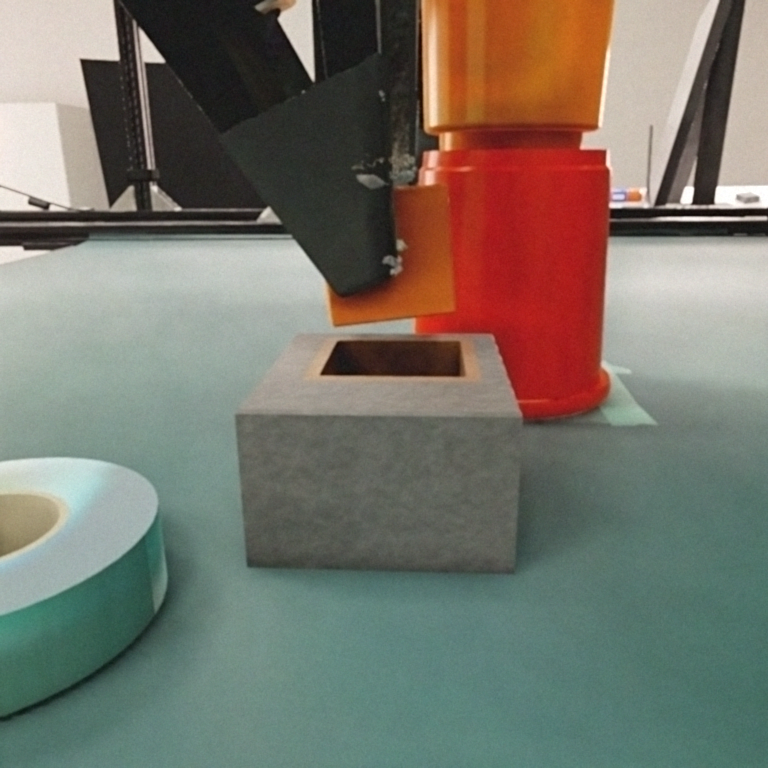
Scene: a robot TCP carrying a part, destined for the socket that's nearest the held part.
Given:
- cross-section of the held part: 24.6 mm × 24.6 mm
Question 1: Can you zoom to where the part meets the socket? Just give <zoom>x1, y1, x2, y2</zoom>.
<zoom>280, 200, 560, 480</zoom>
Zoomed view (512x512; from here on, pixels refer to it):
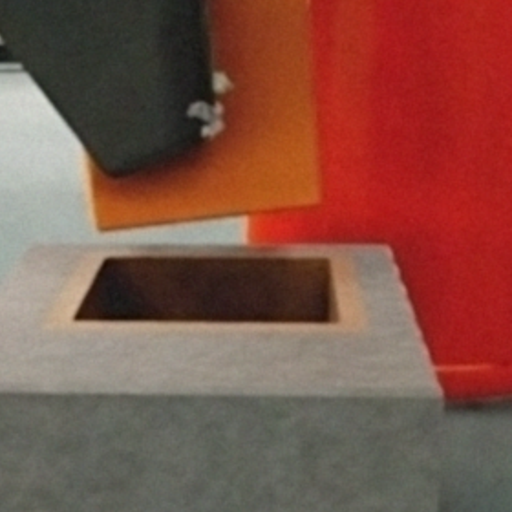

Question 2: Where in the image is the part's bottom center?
(197, 203)

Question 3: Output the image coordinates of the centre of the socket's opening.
(211, 286)

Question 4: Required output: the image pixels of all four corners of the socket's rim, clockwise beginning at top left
(104, 256), (330, 257), (341, 324), (70, 321)

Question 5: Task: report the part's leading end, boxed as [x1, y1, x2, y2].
[87, 176, 324, 235]

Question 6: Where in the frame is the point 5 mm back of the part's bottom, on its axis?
(193, 160)

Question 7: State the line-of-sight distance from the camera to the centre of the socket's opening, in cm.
14.1 cm

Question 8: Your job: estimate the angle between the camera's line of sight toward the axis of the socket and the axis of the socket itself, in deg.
75 degrees

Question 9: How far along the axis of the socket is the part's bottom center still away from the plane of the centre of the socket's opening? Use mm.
7.9 mm

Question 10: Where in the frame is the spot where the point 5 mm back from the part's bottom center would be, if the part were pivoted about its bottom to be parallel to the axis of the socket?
(196, 160)

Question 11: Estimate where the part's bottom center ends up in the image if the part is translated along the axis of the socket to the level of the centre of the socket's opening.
(197, 269)

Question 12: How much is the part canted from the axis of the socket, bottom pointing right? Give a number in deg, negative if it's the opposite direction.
5

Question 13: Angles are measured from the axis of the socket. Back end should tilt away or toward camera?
toward

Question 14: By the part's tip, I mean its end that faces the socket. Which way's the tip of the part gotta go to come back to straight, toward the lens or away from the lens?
Away

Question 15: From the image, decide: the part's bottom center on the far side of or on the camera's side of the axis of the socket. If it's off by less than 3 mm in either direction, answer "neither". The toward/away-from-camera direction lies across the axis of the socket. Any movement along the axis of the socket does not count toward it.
far side

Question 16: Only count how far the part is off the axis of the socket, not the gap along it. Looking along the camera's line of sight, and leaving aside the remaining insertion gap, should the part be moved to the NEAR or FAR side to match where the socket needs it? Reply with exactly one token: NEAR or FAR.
NEAR

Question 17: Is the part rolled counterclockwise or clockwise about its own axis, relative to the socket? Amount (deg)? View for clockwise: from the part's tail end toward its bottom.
counterclockwise, 10 degrees

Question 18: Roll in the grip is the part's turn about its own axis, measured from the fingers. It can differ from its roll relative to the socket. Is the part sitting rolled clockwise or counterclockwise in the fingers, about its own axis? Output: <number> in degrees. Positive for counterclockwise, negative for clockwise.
15

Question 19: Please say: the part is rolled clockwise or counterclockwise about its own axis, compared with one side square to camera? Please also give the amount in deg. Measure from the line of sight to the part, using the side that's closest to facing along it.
counterclockwise, 6 degrees
